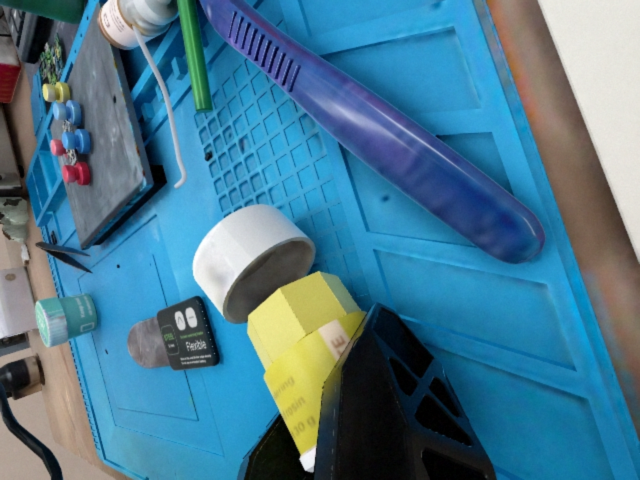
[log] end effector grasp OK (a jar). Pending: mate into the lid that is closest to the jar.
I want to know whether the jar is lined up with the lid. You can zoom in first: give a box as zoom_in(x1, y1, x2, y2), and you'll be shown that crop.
zoom_in(180, 250, 370, 440)
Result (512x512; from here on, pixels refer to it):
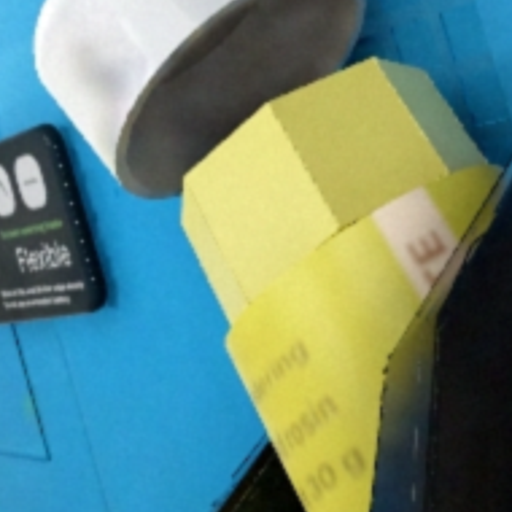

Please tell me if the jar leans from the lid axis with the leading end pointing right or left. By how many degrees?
right, 11 degrees

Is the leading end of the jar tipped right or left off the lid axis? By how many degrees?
right, 11 degrees

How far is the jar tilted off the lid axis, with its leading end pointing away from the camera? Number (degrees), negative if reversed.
-1
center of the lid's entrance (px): (250, 86)
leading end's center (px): (304, 145)
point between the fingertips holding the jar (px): (444, 257)
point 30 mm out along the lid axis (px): (434, 287)
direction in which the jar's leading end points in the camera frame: [-0.51, -0.74, 0.44]
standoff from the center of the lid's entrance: 9.6 mm
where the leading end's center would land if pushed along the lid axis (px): (250, 86)
